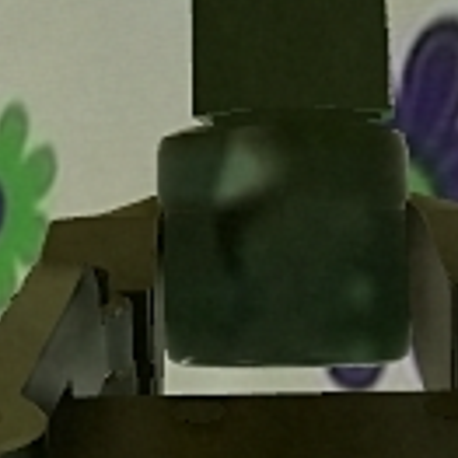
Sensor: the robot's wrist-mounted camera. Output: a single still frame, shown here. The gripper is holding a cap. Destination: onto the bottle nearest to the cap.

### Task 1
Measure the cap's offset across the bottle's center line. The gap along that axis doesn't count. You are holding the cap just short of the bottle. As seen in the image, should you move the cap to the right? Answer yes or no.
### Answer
Yes
